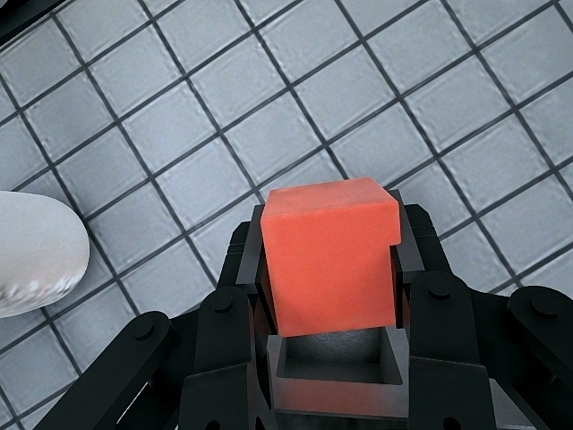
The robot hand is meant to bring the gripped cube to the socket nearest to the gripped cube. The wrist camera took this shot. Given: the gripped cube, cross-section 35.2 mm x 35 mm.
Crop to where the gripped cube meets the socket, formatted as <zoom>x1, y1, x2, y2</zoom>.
<zoom>160, 110, 480, 430</zoom>
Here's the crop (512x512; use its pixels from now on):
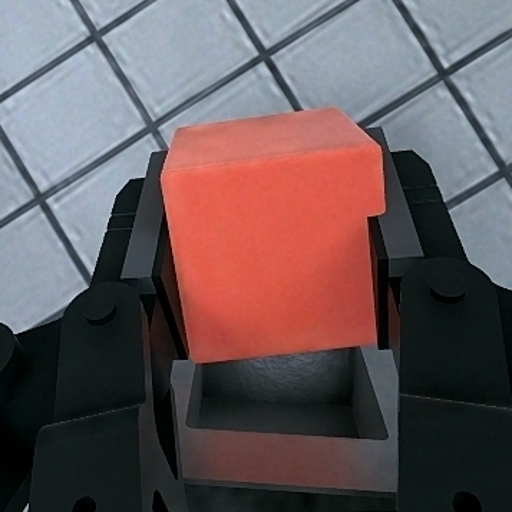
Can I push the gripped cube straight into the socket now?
No. Tilt the gripped cube's rear end 8 deg right and 3 deg to the far side, pivoting on its leading end. Turn it 3 deg clockwise, as seen from its rear end. Move the gripped cube 1 mm right. Then slide it straight in.
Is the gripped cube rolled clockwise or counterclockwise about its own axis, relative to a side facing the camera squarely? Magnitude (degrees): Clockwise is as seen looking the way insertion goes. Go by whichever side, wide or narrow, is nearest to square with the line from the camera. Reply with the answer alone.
counterclockwise, 3 deg
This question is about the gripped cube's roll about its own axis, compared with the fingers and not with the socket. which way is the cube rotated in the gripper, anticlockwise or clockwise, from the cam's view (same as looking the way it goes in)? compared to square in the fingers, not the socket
anticlockwise
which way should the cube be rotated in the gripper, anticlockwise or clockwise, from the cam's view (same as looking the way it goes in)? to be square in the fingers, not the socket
clockwise
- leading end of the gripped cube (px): (281, 305)
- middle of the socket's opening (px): (281, 375)
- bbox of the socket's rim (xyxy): [184, 328, 390, 440]
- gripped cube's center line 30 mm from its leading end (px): (264, 162)
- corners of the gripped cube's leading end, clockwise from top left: (197, 276), (351, 258), (395, 345), (190, 367)
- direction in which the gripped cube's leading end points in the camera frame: [0.14, 0.95, 0.27]
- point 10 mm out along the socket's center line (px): (283, 332)
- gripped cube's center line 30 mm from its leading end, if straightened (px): (287, 159)
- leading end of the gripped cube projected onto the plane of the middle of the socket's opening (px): (278, 376)
